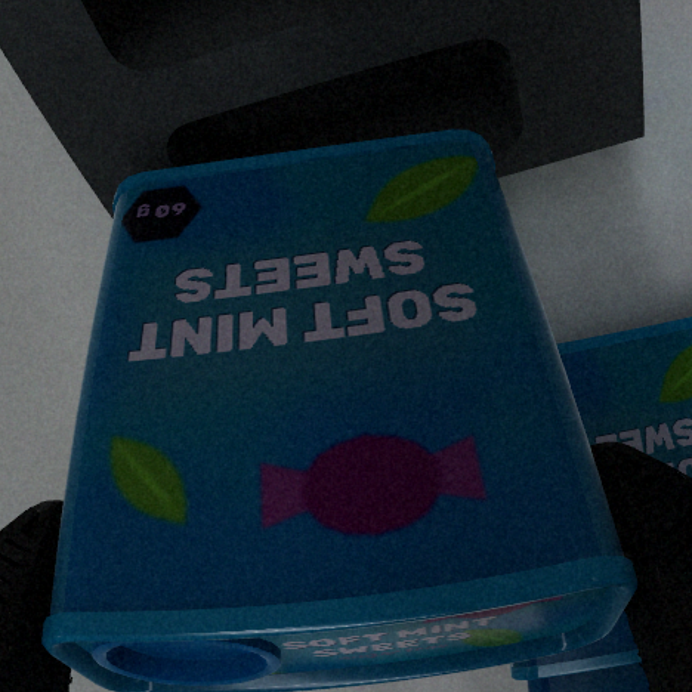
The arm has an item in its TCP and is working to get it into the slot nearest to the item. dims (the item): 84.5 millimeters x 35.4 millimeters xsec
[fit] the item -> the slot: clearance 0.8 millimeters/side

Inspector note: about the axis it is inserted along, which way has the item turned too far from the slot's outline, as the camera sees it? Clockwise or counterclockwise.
clockwise
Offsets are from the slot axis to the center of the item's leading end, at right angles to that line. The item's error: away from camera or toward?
Away from the camera.
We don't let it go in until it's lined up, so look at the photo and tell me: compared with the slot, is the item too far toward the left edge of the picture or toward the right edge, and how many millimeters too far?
Toward the left edge, 12 mm
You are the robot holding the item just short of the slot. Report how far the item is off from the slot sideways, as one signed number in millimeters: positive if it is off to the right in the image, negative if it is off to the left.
-12 mm
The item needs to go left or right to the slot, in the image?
Right
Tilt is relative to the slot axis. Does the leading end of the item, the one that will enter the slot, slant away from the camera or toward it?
away
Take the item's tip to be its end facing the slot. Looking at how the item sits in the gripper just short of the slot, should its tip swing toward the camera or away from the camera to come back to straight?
Its tip should swing 3.5° toward the camera.
